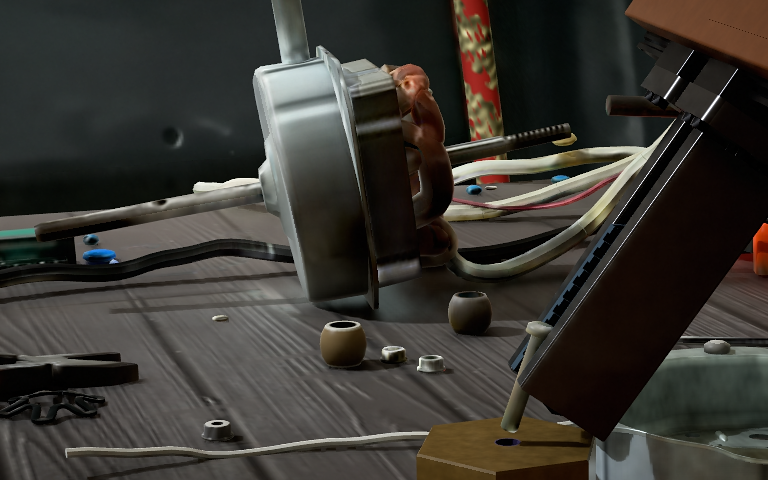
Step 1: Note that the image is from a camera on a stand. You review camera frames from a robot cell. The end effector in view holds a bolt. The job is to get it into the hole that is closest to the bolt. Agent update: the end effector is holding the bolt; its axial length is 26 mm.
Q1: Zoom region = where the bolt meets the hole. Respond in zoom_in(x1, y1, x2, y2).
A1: zoom_in(410, 290, 600, 480)
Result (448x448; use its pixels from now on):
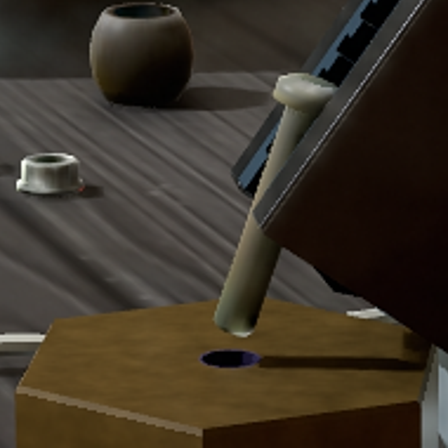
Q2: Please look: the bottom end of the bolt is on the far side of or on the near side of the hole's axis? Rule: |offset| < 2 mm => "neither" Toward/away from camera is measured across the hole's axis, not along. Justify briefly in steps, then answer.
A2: Leading end at (231, 330), hole at (230, 358)
Gap along the axis ≈ 3.0 mm
Pushed straight in, it lands at (231, 360)
Its miss has a component of 1.2 px to the near side
Scale that way ≈ 3.06 px/mm
Offset = 1.2 / 3.06 = 0.4 mm
So: neither
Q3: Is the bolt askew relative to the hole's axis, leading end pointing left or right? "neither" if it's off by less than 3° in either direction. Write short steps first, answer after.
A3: Leading end at (231, 330)
20 mm back along its center line: (296, 139)
If it were straight, that would be at (230, 130)
The difference has a component of 66.1 px right
At about 10.39 px/mm, that's 66.1 / 10.39 = 6.4 mm
Its rear end leans asin(6.4 / 20) = 19° that way, so its leading end points left
So: Left
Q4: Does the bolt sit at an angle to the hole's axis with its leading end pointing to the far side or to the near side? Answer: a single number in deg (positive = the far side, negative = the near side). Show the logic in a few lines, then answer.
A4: If it were straight, the bolt would be seen about 73° from end-on
It's seen about 76° from end-on
Its rear end leans 76 - 73 = 3° to the far side, so its leading end points to the near side
So: -3
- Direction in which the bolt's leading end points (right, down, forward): [-0.30, 0.94, 0.16]
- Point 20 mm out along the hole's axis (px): (229, 159)
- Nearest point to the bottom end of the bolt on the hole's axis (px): (230, 329)
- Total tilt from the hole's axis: 19°
